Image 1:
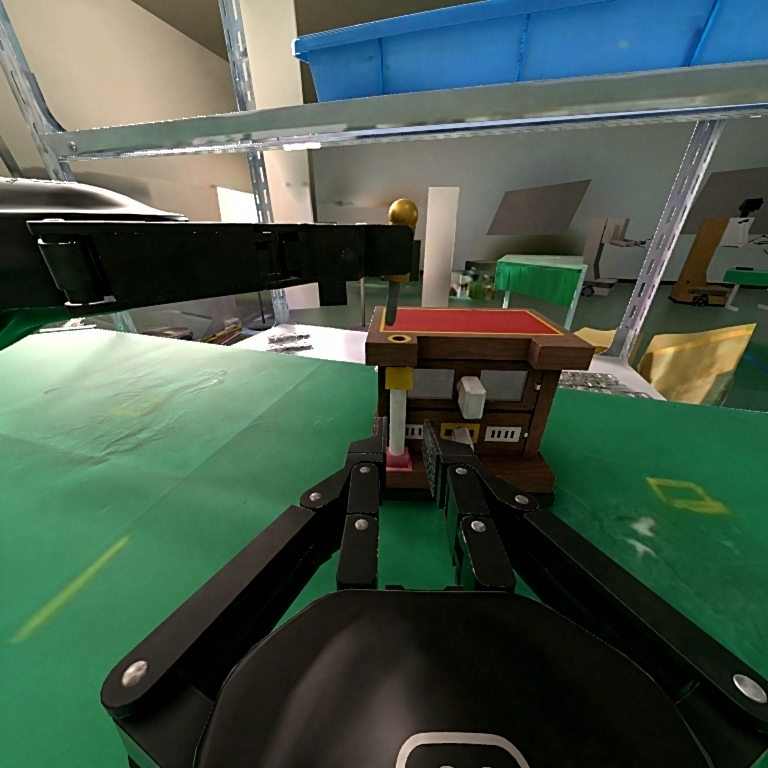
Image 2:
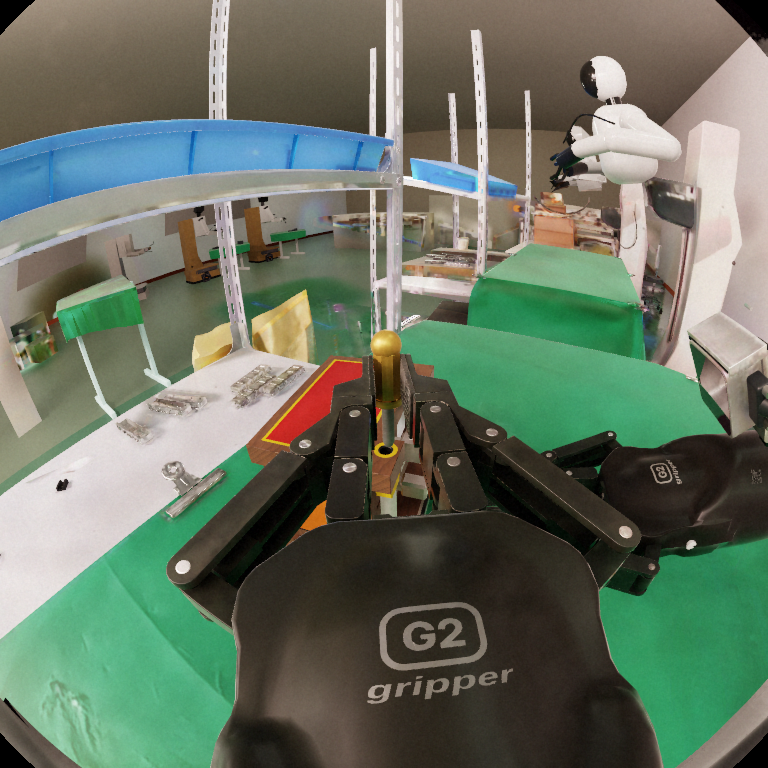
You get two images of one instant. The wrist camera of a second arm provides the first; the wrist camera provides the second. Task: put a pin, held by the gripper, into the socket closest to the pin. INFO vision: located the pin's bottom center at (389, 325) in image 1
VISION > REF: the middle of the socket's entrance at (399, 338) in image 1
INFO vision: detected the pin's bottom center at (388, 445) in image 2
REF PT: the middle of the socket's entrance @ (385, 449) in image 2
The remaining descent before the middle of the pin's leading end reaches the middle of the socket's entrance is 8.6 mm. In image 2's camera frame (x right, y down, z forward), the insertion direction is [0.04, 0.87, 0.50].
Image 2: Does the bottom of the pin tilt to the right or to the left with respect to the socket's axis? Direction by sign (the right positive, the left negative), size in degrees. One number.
-1
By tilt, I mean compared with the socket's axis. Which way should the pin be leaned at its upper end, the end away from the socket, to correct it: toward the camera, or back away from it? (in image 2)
Toward the camera
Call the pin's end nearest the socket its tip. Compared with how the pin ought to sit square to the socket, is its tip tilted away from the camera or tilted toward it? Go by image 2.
Toward it
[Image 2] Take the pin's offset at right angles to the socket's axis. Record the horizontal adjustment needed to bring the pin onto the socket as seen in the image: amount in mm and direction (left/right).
1.7 mm left
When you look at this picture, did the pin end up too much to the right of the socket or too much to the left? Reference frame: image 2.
right
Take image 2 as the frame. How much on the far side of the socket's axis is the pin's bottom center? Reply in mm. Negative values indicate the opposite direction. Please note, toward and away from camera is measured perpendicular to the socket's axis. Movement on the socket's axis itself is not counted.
-6.7
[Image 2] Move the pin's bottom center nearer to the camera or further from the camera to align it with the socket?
further
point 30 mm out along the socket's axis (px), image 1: (401, 283)
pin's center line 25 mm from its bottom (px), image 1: (395, 277)
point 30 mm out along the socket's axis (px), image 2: (383, 403)
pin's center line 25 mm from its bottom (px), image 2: (387, 401)
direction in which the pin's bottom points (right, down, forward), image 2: [0.03, 0.92, 0.39]
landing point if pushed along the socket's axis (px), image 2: (389, 457)
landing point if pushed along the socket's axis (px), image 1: (389, 340)
